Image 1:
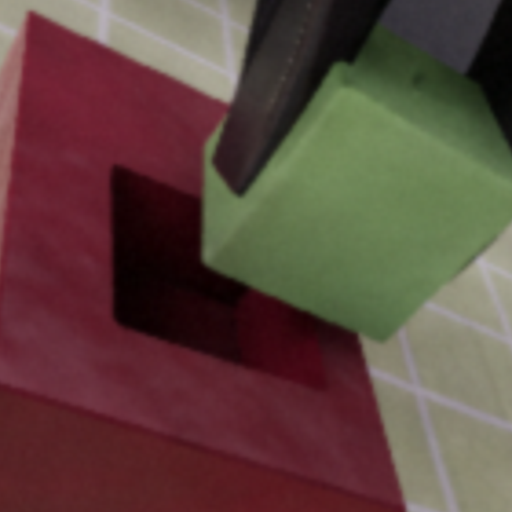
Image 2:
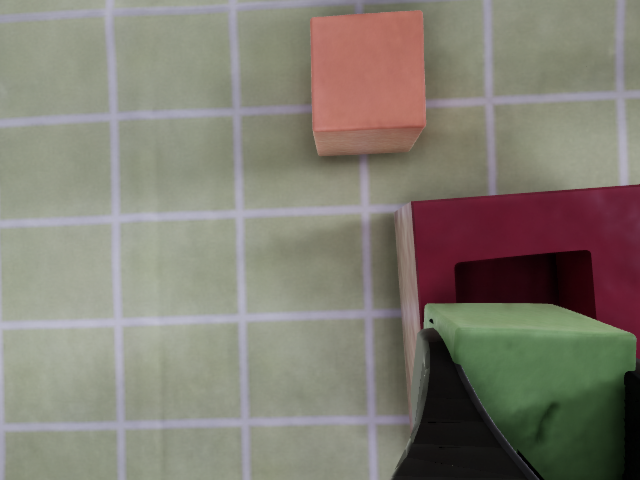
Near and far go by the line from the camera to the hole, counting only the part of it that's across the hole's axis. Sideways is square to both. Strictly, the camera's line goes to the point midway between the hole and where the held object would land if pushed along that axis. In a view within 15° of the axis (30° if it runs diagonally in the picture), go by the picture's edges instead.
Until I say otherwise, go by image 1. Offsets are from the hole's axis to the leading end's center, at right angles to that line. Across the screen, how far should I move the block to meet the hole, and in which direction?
6 mm to the left
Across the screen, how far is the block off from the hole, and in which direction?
6 mm to the right
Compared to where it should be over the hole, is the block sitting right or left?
right
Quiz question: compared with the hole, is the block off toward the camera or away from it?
Away from it
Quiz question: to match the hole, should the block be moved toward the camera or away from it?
Toward it
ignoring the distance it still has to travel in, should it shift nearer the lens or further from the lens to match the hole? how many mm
nearer the lens, 16 mm
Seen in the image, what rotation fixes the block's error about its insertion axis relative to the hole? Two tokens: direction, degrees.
anticlockwise 6
